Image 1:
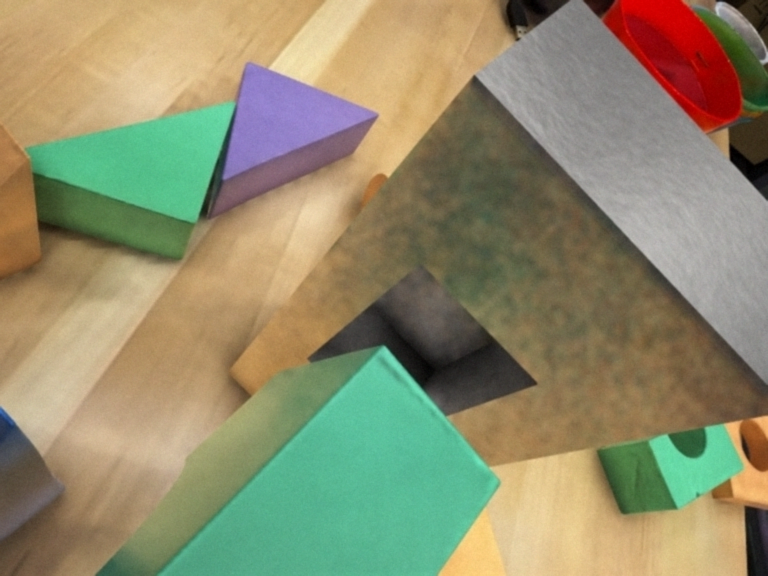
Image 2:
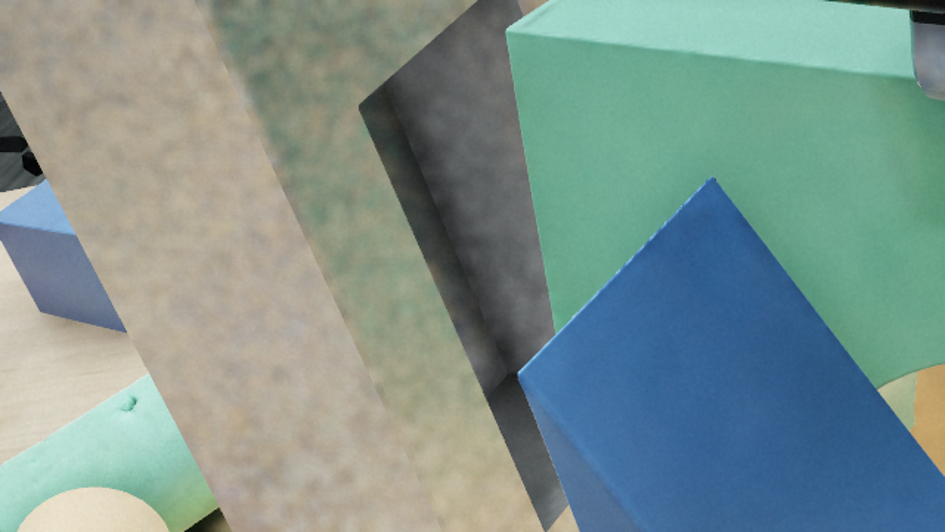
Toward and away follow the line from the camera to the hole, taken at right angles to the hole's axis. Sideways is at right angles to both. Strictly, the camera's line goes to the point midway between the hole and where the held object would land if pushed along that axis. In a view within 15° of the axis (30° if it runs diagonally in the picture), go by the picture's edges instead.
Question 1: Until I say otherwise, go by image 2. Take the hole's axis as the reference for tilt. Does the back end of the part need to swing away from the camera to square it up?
No

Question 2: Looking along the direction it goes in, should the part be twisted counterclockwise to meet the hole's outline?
Yes.

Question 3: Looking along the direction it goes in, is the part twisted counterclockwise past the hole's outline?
No.

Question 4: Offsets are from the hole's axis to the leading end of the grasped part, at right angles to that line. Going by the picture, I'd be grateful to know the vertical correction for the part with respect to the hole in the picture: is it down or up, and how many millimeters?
Down, 6.1 mm

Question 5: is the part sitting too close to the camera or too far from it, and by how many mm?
too close to the camera, 5.8 mm

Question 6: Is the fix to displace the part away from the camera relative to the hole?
Yes

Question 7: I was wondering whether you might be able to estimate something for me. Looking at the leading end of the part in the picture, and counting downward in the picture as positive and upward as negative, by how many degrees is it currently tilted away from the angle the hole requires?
-9°
